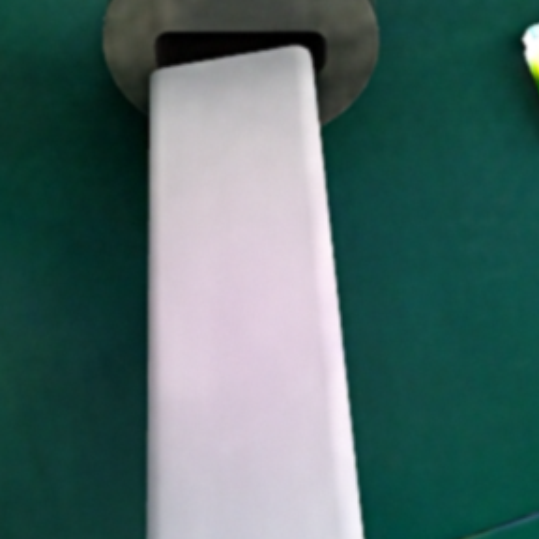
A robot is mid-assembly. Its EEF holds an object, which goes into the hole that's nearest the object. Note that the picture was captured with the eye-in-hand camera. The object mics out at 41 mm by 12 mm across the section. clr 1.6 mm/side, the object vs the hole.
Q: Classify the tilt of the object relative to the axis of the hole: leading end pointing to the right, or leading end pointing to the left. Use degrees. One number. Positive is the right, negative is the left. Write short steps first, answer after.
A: Leading end at (231, 74)
50 mm back along its center line: (239, 238)
If it were straight, that would be at (227, 235)
The difference has a component of 12.3 px to the right
At about 4.44 px/mm, that's 12.3 / 4.44 = 2.8 mm
Its back end leans asin(2.8 / 50) = 3° that way, so its leading end points to the left
So: -3
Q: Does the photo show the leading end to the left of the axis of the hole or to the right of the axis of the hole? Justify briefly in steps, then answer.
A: Leading end at (231, 74), hole at (240, 54)
Gap along the axis ≈ 7.5 mm
Pushed straight in, it lands at (231, 52)
Its miss has a component of 9.3 px to the left
Scale that way ≈ 3.91 px/mm
Offset = 9.3 / 3.91 = 2.4 mm
So: Left
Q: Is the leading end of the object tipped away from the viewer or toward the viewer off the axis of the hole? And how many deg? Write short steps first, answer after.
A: If it were straight, the object would be seen about 45° from end-on
It's seen about 46° from end-on
Its back end leans 46 - 45 = 1° away from the viewer, so its leading end points toward the viewer
So: 1 degree toward
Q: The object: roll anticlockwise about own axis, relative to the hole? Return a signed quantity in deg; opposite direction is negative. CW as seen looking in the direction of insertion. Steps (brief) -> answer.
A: Across its leading end, its midline runs from (152, 87) to (311, 60)
Matched to the hole, that would run from (149, 77) to (312, 70)
So it's rolled about 10° anticlockwise
So: 10
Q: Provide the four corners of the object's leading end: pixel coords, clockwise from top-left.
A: (145, 71), (308, 43), (314, 77), (158, 103)
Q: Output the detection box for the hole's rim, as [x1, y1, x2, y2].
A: [153, 31, 327, 75]
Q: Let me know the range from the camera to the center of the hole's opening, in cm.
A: 25.4 cm
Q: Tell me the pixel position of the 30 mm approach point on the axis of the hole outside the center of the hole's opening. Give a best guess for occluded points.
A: (239, 143)
